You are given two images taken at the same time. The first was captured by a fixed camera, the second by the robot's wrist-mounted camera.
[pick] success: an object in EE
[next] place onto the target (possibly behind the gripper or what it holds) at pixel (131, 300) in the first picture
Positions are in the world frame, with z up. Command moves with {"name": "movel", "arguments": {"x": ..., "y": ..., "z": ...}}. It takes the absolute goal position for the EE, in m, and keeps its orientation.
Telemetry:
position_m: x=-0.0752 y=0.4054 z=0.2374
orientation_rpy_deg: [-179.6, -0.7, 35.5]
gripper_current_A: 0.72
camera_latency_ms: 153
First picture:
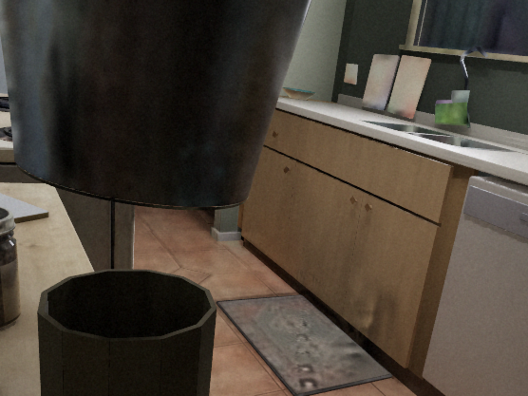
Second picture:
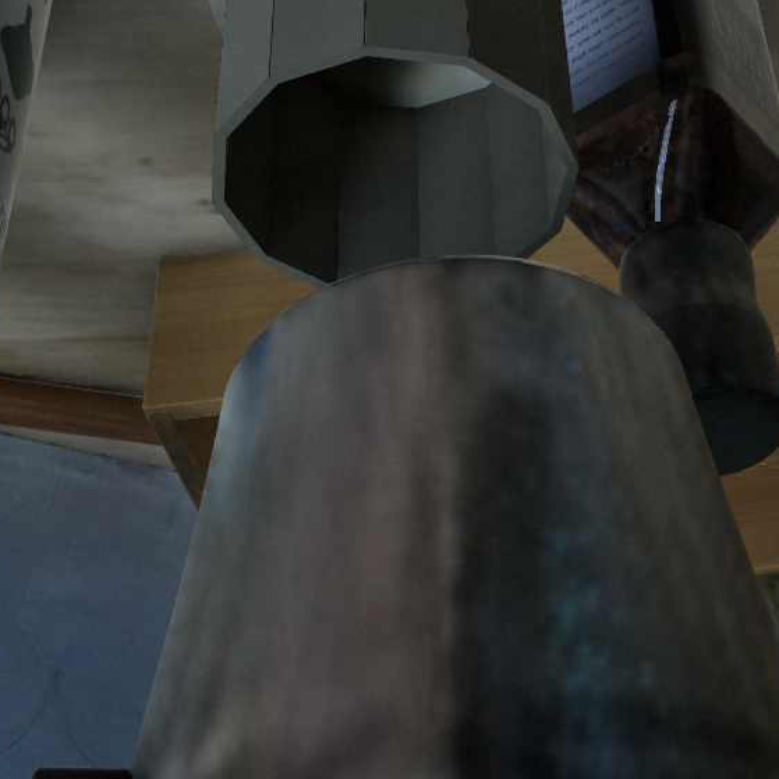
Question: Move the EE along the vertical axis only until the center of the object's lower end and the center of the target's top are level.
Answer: {"name": "movel", "arguments": {"x": -0.0752, "y": 0.4054, "z": 0.2042}}
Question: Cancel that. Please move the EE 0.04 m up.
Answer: {"name": "movel", "arguments": {"x": -0.0752, "y": 0.4054, "z": 0.2774}}
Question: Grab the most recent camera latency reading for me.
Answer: 153 ms
